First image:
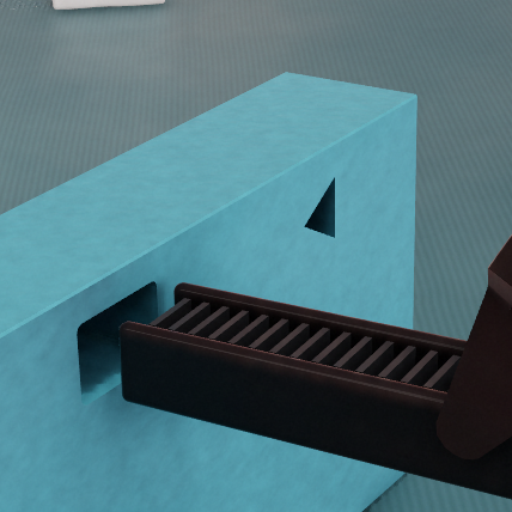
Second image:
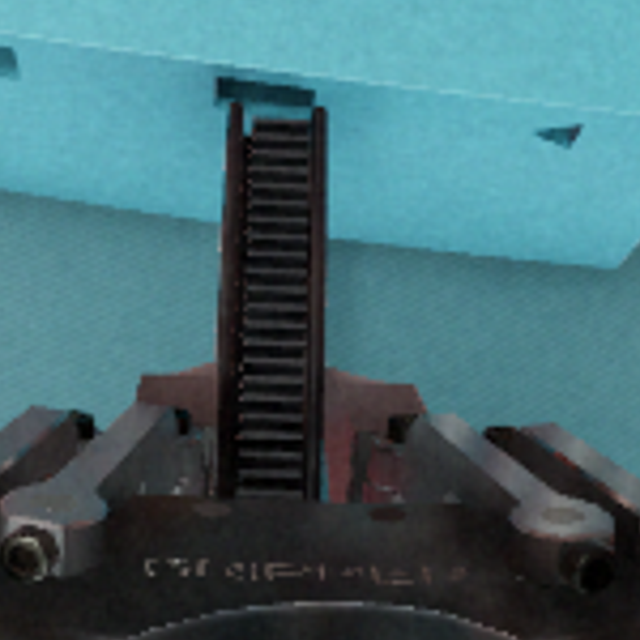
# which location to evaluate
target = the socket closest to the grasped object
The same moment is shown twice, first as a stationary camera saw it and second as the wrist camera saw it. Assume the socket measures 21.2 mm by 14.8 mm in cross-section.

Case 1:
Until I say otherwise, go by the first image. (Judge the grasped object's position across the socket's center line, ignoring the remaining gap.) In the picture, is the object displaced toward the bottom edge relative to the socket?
No
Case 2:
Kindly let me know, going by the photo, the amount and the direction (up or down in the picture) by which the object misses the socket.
Up, 1.9 mm
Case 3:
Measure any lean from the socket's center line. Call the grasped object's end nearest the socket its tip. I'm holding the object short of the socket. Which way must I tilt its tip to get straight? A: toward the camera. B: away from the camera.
B
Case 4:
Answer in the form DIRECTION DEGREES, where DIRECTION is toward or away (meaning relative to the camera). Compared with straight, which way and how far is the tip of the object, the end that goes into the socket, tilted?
toward 5
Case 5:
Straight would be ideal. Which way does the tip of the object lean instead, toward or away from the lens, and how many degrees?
Toward the lens, 5°
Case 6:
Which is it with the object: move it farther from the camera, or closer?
Move it closer to the camera, 2.4 mm.
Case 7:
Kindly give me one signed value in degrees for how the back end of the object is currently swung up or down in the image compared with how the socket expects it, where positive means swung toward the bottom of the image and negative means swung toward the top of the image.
-3°
